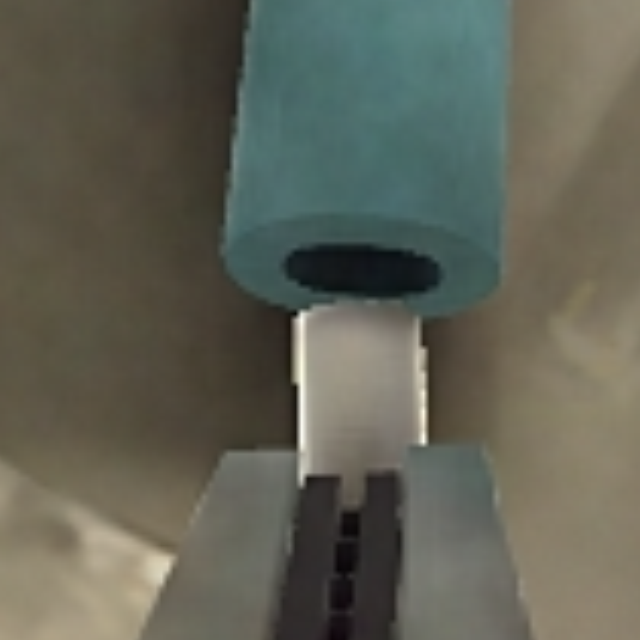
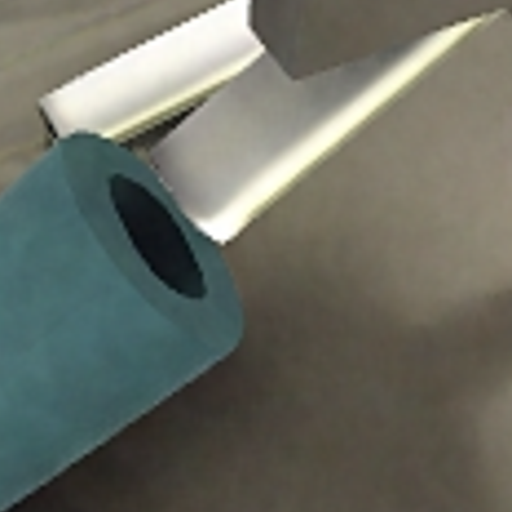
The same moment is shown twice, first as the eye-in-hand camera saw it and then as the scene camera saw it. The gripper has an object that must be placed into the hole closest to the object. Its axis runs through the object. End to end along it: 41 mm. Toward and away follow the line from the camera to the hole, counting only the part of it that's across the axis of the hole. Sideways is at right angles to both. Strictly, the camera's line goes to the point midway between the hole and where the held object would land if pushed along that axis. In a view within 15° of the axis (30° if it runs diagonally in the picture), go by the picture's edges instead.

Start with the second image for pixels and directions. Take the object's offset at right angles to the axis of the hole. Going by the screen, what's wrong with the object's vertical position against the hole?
It's high

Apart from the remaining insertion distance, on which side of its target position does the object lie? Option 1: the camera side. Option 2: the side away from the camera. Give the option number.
1

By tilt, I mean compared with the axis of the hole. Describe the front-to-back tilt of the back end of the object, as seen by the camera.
Leaning away from the camera
